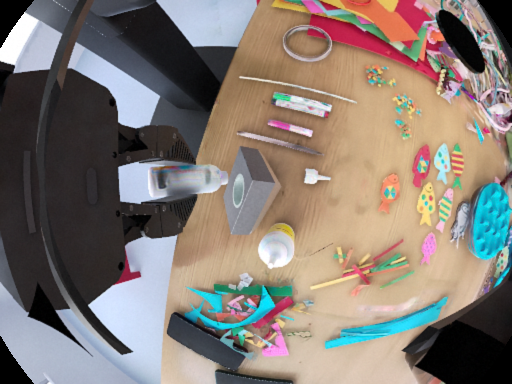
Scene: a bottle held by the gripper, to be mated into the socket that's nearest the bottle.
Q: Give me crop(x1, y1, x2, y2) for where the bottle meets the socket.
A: crop(100, 90, 260, 250)
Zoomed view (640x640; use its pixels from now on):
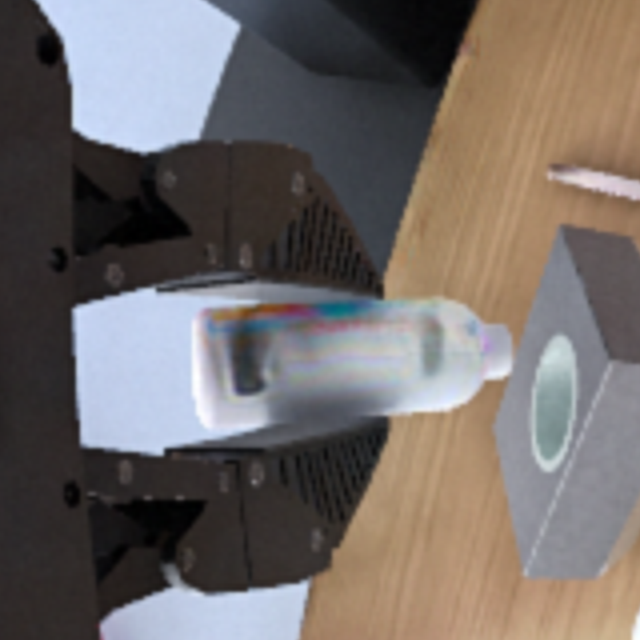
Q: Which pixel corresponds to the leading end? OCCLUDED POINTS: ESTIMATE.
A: [501, 350]
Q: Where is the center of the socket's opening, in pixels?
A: [552, 403]
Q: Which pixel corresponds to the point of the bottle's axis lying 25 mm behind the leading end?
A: [420, 355]
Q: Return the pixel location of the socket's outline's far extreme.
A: [535, 399]
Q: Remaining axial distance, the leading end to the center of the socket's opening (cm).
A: 1.3 cm
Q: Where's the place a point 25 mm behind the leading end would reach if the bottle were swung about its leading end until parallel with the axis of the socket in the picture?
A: [416, 340]
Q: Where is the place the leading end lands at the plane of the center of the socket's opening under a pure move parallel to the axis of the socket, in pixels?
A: [543, 355]
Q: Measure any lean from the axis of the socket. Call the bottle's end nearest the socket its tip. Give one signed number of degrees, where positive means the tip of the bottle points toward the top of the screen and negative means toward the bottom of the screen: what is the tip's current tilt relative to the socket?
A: 9
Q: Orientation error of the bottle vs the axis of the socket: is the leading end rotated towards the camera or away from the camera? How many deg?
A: 11° away
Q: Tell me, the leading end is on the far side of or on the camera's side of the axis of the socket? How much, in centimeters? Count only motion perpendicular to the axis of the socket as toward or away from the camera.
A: Can't tell exactly from this view: probably between 0.1 cm to the far side and 1.6 cm to the far side. I'd look again from closer, or from another side.
